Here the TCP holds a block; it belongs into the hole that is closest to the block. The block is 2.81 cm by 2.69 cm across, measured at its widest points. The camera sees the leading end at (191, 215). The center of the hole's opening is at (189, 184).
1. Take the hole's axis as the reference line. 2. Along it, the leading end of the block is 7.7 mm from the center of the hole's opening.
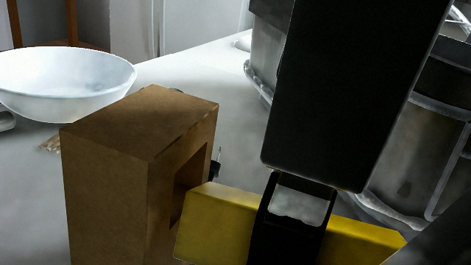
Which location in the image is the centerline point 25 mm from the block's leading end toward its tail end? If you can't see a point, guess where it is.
(248, 232)
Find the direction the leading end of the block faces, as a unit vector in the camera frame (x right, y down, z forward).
[-0.95, -0.21, 0.24]
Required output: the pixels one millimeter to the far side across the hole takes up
0.7
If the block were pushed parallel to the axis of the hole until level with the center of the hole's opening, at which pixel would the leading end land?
(175, 209)
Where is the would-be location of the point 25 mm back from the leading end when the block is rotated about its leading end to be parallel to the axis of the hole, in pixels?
(247, 237)
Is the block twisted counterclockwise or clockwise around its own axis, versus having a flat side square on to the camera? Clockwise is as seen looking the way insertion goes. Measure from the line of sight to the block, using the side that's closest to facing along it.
Counterclockwise
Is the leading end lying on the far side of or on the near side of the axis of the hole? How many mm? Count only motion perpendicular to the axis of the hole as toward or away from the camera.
Near side, 4 mm
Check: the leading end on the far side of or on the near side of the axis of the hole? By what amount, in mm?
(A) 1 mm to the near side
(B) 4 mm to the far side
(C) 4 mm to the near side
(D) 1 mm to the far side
C
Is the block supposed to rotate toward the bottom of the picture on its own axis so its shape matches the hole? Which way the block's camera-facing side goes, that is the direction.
Yes
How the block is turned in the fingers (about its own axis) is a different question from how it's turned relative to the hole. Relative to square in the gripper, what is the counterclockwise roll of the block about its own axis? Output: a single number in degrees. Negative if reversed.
-6
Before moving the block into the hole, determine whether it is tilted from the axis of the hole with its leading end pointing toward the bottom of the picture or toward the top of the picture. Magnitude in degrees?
Down, 5°
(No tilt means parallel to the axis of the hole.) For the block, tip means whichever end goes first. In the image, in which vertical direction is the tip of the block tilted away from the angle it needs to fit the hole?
Down
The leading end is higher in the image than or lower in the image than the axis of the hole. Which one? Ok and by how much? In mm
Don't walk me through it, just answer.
Lower, 12 mm
